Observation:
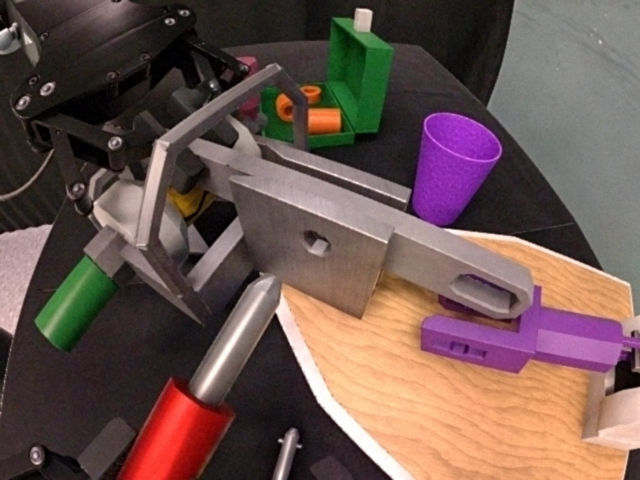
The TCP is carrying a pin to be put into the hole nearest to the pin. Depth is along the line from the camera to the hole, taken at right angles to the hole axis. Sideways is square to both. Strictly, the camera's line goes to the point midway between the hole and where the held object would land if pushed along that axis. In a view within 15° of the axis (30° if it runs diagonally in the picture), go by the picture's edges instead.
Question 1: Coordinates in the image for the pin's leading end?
(274, 277)
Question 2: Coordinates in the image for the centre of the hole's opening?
(316, 243)
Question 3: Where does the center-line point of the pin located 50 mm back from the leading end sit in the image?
(172, 449)
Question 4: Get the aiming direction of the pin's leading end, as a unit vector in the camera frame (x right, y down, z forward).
[0.47, -0.80, 0.37]
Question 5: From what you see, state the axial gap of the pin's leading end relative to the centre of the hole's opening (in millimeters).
19.3 mm
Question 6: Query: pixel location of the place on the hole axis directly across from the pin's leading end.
(281, 295)
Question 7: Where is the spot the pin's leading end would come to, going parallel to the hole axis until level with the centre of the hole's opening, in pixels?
(313, 222)
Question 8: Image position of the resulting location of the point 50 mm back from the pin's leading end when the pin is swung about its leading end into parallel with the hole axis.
(154, 453)
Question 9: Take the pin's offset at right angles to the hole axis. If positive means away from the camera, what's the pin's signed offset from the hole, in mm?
-8.4 mm
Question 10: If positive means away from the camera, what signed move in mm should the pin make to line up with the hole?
+8.4 mm
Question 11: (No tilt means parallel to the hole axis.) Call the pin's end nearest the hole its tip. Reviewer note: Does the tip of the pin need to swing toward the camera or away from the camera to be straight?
The tip needs to swing 10° away from the camera.
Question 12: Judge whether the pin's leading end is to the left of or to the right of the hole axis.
left
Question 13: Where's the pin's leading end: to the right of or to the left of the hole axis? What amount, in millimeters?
left, 3.9 mm
